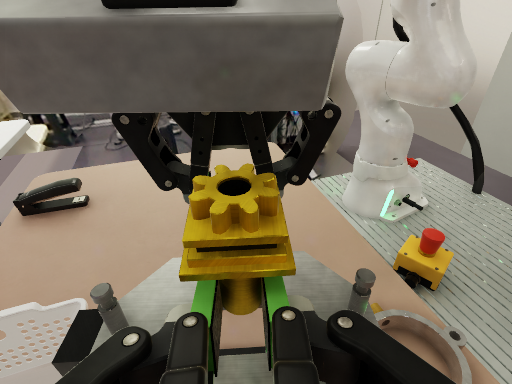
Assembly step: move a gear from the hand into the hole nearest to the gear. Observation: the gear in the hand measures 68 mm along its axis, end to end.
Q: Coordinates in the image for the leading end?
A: (241, 295)
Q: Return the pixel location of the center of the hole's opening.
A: (239, 322)
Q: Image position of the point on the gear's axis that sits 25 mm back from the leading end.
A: (239, 262)
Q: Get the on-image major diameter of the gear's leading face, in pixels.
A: 43
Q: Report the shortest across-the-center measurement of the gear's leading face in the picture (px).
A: 38
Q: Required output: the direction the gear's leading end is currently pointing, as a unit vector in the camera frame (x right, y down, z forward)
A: [0.01, 0.81, 0.58]
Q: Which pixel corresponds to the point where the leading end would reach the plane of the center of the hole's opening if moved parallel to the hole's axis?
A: (244, 332)
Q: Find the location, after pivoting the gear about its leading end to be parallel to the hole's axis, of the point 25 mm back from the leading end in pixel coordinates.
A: (239, 261)
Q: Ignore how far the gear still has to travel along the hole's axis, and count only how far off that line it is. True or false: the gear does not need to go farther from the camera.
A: False
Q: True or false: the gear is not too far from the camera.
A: True
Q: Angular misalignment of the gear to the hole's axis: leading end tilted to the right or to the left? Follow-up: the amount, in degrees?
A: 0 degrees
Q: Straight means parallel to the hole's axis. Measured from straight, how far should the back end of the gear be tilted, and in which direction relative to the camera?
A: 3°, away from the camera
